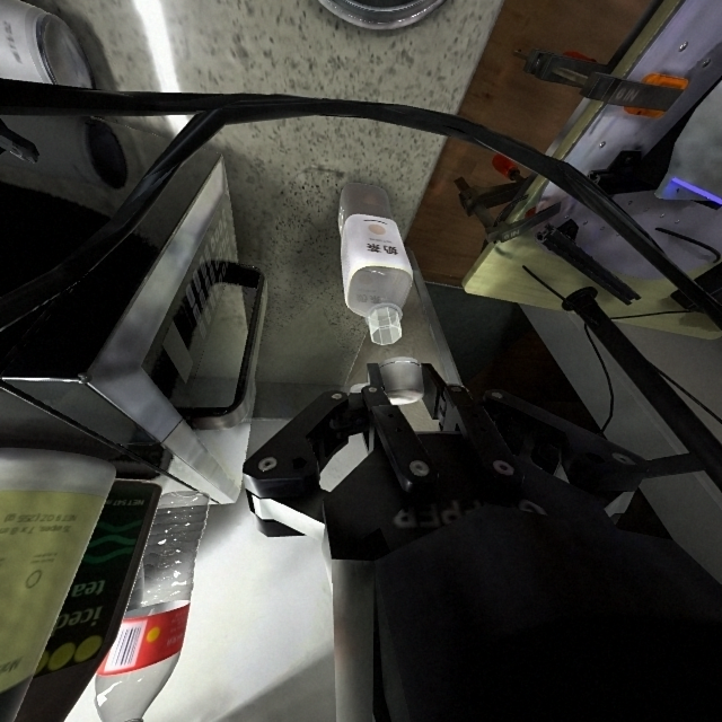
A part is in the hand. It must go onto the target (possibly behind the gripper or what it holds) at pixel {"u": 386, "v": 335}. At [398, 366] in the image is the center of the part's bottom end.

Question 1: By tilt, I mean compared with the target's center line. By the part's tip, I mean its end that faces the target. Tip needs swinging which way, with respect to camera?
Away from the camera.

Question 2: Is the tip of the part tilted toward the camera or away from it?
toward

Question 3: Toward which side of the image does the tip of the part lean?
Right

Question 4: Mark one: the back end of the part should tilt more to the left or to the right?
right

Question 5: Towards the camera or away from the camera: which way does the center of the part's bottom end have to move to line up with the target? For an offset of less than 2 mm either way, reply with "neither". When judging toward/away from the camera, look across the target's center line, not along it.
away

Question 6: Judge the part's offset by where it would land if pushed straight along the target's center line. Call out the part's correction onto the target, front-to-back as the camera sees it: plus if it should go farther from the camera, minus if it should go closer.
+8.8 mm
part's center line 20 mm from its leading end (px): [400, 394]
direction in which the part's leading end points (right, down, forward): [-0.01, -0.90, 0.44]
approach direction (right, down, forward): [-0.09, -0.83, 0.55]
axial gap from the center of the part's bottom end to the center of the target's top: 36.4 mm
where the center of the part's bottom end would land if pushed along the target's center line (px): [390, 327]
